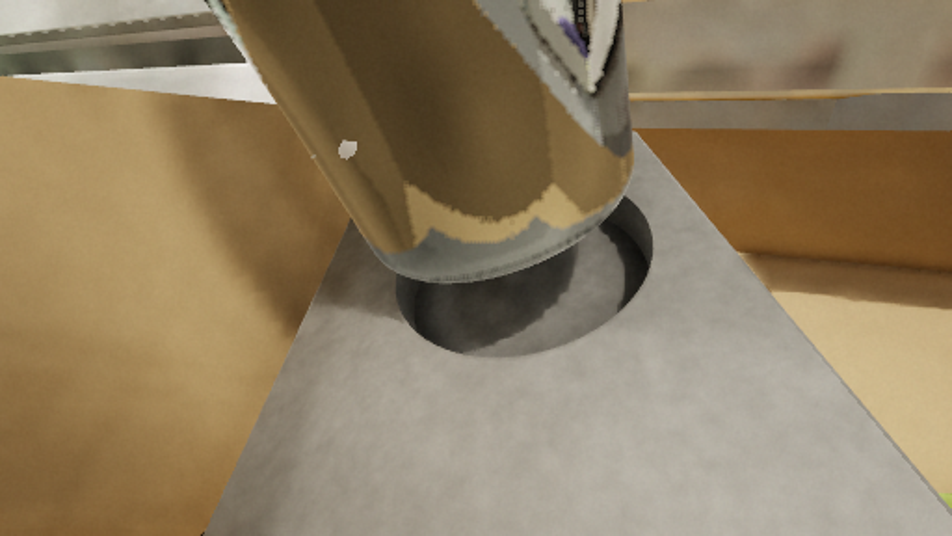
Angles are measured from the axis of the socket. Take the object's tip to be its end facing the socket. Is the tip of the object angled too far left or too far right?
Too far right

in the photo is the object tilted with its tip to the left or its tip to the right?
right

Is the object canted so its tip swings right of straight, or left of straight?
Right

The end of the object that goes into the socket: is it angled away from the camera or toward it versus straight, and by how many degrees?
Toward the camera, 10°

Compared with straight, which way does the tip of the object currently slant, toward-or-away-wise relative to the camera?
Toward the camera

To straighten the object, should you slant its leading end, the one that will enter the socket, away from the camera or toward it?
away

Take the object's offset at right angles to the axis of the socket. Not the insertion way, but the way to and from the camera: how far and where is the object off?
4 mm too far from the camera
